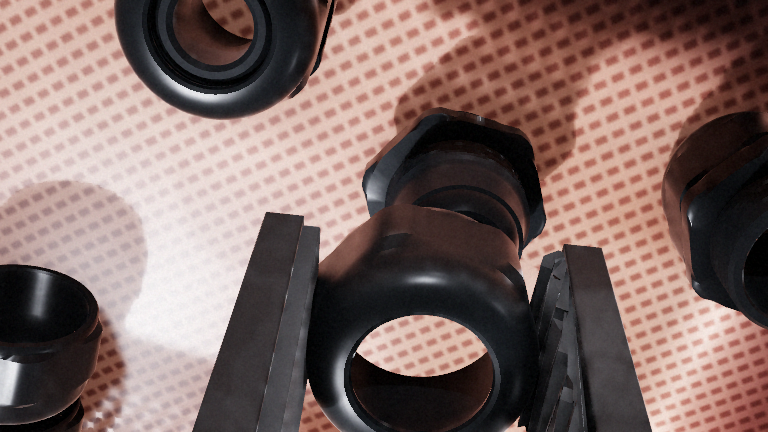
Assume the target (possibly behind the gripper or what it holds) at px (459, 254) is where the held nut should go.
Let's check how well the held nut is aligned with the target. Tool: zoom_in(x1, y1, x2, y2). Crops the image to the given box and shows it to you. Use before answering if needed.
zoom_in(280, 132, 580, 432)
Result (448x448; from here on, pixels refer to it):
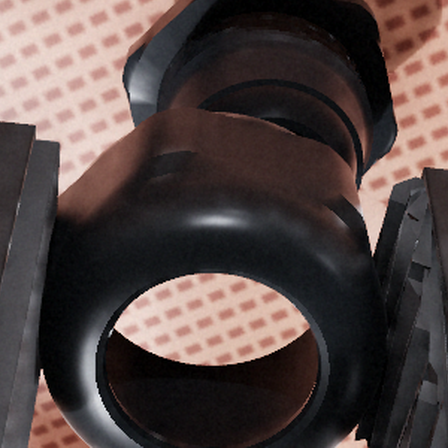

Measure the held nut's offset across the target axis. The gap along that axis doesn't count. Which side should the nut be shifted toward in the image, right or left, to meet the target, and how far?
Right, 8 mm

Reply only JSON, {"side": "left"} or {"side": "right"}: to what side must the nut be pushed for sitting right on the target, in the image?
{"side": "right"}

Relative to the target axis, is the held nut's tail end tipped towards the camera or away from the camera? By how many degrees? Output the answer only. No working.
Towards, 2°

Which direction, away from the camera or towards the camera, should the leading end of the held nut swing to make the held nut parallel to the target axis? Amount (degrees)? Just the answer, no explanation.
Towards, 2°

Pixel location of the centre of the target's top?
(268, 182)

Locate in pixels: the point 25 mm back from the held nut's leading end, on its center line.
(212, 363)

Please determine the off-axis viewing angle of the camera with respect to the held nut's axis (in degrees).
29°

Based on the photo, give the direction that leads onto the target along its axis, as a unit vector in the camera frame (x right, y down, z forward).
[0.04, -0.42, 0.90]

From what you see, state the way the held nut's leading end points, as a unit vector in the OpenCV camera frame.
[0.04, -0.39, 0.92]

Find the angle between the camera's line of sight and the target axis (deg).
28°

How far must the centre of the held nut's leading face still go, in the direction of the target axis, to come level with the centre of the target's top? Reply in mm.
18 mm

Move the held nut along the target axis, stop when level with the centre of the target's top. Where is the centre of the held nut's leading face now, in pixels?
(210, 182)

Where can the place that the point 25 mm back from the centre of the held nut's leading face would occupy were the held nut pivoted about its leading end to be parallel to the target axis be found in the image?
(211, 370)
